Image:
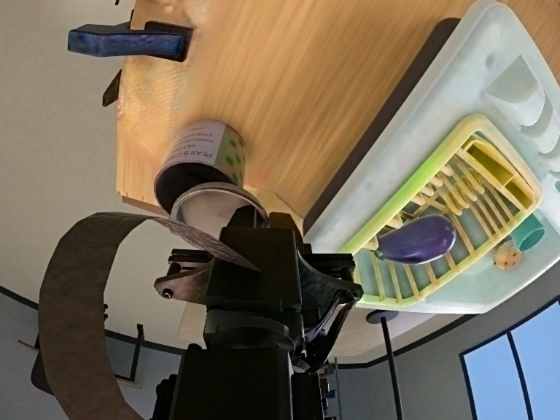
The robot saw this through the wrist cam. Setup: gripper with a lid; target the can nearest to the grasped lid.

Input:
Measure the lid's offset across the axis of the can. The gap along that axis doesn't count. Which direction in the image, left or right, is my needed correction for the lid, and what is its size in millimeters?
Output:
Left, 19.1 mm
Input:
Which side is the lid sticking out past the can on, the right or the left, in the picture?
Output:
right
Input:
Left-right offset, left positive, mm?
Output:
-19.1 mm
